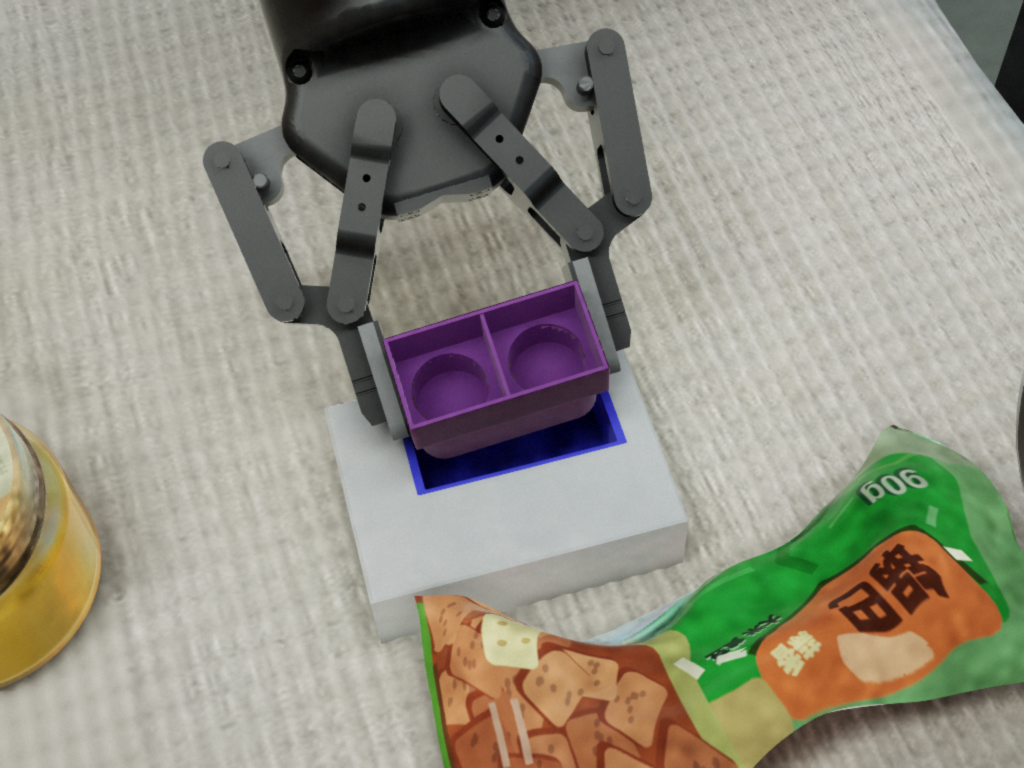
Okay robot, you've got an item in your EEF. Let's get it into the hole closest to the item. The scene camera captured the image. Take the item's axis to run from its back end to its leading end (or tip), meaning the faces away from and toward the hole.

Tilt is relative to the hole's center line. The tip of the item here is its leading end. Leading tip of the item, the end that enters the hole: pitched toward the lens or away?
Away

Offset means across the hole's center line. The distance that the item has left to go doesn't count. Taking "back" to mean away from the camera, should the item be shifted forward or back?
forward

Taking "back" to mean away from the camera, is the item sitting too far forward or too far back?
too far back

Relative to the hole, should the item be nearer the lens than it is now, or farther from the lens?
Nearer

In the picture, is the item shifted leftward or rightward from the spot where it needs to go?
It's shifted leftward.

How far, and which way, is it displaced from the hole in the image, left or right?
1.5 mm left

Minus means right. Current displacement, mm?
1.5 mm

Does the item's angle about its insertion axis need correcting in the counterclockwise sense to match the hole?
No.

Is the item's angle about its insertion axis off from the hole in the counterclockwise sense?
Yes.

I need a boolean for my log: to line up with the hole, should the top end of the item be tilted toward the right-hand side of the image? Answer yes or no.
yes
